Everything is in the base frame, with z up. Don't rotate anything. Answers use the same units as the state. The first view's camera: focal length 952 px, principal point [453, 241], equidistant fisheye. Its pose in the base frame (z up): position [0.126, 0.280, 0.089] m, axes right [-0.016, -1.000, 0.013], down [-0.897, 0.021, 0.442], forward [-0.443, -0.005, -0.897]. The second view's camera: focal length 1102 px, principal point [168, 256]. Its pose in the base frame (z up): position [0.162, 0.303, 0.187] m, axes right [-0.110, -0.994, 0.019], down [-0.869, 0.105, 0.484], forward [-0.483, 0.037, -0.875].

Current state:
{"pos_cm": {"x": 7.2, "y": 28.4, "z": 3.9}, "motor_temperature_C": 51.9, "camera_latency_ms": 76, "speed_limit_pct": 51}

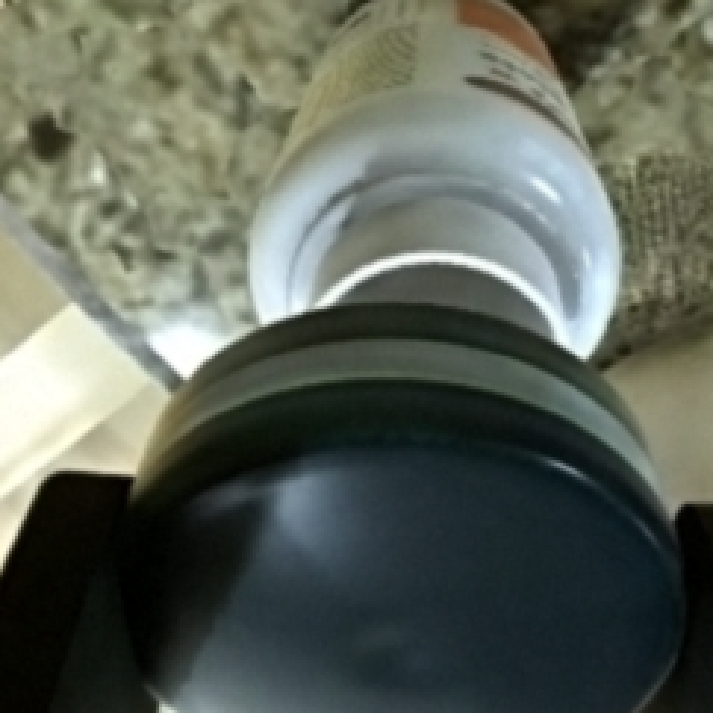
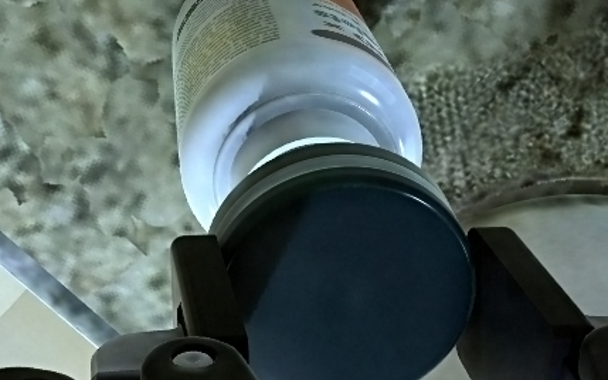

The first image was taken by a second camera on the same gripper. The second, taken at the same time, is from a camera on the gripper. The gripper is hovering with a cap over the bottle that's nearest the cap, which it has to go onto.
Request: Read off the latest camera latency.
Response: 76 ms
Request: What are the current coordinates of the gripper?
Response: {"x": 7.2, "y": 28.4, "z": 3.9}
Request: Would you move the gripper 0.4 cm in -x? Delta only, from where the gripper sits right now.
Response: {"x": -0.4, "y": 0.0, "z": 0.0}
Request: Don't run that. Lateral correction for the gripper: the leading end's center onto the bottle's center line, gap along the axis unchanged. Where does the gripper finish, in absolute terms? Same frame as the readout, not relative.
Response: {"x": 6.2, "y": 28.2, "z": 3.9}
